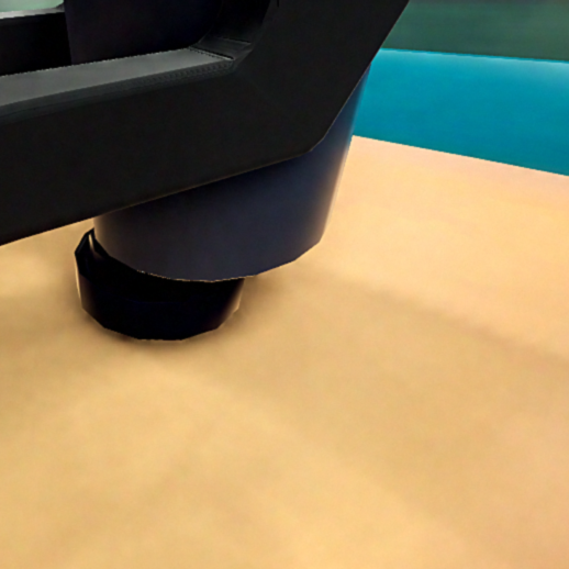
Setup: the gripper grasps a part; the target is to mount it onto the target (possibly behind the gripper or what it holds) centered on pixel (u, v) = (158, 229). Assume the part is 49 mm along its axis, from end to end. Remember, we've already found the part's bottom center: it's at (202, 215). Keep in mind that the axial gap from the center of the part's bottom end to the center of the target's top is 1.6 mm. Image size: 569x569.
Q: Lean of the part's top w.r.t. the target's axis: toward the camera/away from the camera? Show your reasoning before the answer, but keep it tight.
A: Bottom at (202, 215)
20 mm back along its center line: (209, 61)
If it were straight, that would be at (221, 57)
The difference has a component of 1.7 px toward the camera
At about 2.43 px/mm, that's 1.7 / 2.43 = 0.7 mm
Its top leans asin(0.7 / 20) = 2° that way, so its bottom points away from the camera
So: toward

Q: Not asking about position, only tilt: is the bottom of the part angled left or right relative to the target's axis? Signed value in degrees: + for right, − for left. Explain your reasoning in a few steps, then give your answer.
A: Bottom at (202, 215)
20 mm back along its center line: (209, 61)
If it were straight, that would be at (221, 57)
The difference has a component of 12.4 px left
At about 9.56 px/mm, that's 12.4 / 9.56 = 1.3 mm
Its top leans asin(1.3 / 20) = 4° that way, so its bottom points right
So: 4
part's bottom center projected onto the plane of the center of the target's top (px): (200, 225)
